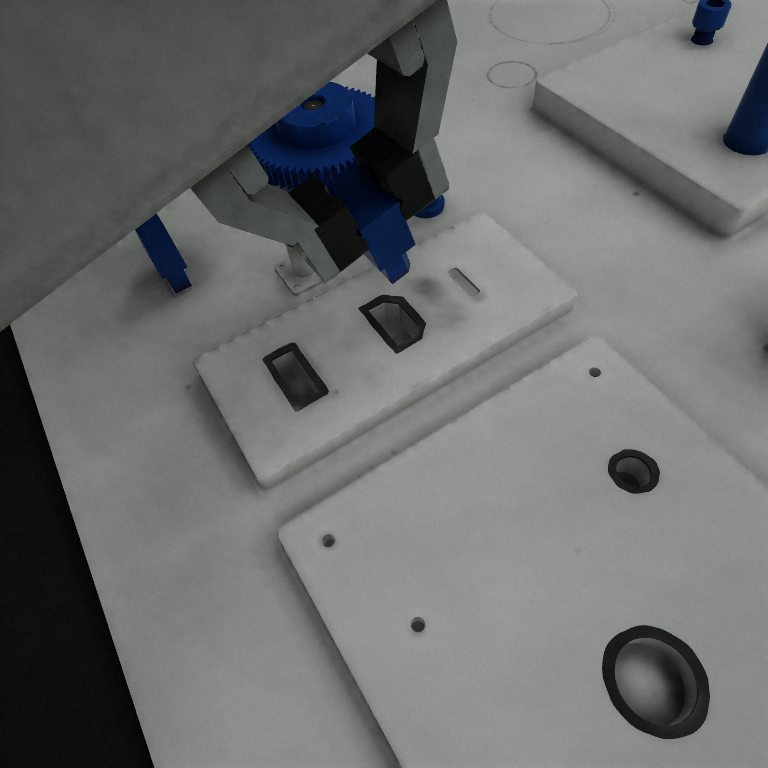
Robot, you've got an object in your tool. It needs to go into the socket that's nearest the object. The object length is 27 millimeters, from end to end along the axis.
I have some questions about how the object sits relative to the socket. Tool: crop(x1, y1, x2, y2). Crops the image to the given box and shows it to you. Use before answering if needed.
crop(250, 130, 500, 380)
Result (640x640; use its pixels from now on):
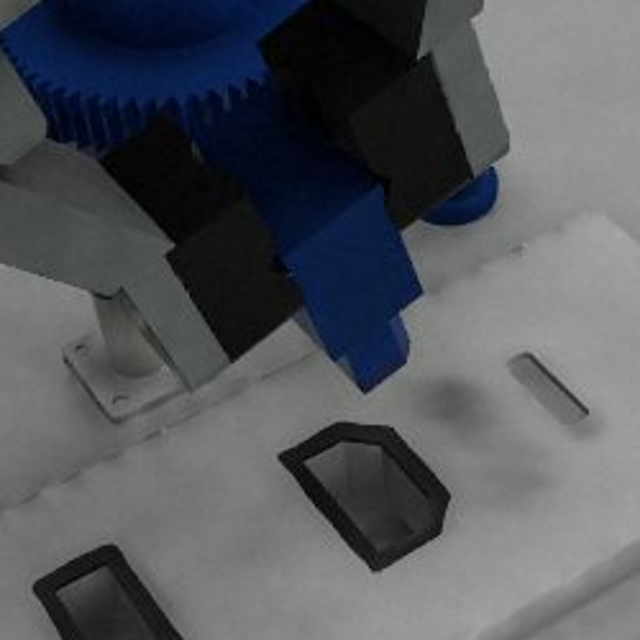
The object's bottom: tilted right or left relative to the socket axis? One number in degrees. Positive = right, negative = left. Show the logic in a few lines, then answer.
Bottom at (352, 331)
20 mm back along its center line: (296, 214)
If it were straight, that would be at (338, 190)
The difference has a component of 43.9 px left
At about 9.71 px/mm, that's 43.9 / 9.71 = 4.5 mm
Its upper end leans asin(4.5 / 20) = 13° that way, so its bottom points right
Final answer: 13
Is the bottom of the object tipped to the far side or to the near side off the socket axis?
far side
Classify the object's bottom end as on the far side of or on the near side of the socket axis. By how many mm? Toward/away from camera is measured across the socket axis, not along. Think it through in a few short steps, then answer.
Bottom at (352, 331), socket at (371, 486)
Gap along the axis ≈ 23.1 mm
Pushed straight in, it lands at (365, 463)
Its miss has a component of 23.8 px to the far side
Scale that way ≈ 6.06 px/mm
Offset = 23.8 / 6.06 = 3.9 mm
Final answer: 3.9 mm to the far side
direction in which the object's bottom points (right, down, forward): [0.29, 0.42, 0.86]
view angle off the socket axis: 40°
